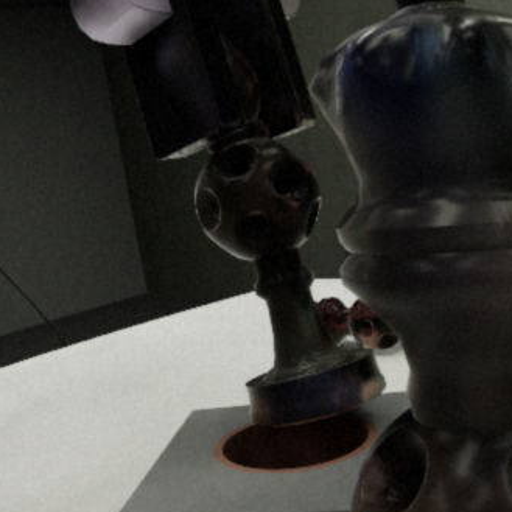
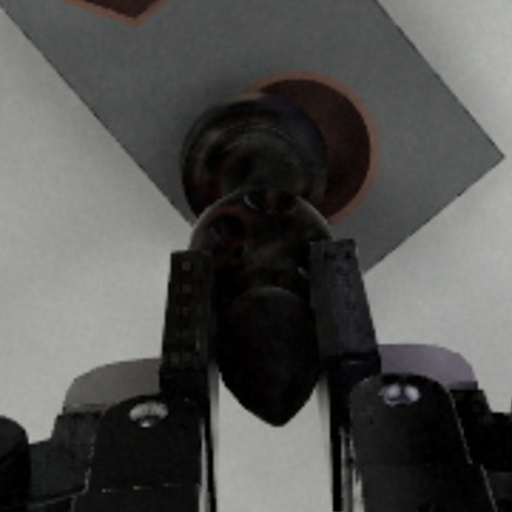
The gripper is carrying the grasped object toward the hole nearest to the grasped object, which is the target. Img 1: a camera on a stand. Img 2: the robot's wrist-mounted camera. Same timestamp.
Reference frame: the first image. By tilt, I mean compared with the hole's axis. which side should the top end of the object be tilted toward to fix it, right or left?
right

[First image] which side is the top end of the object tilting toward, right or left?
left

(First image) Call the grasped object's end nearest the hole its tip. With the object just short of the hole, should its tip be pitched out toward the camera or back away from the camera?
Back away from the camera

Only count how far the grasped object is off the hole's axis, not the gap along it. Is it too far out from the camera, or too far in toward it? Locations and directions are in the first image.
Too far out from the camera, 6.6 mm.

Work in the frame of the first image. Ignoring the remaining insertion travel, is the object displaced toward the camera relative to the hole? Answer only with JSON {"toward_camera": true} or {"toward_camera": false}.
{"toward_camera": false}

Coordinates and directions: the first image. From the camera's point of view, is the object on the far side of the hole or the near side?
The far side

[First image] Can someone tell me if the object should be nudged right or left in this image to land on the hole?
It should be nudged left.

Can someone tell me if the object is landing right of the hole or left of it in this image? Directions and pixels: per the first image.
It's landing right of it.

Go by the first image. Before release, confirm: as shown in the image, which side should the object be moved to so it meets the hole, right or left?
Left
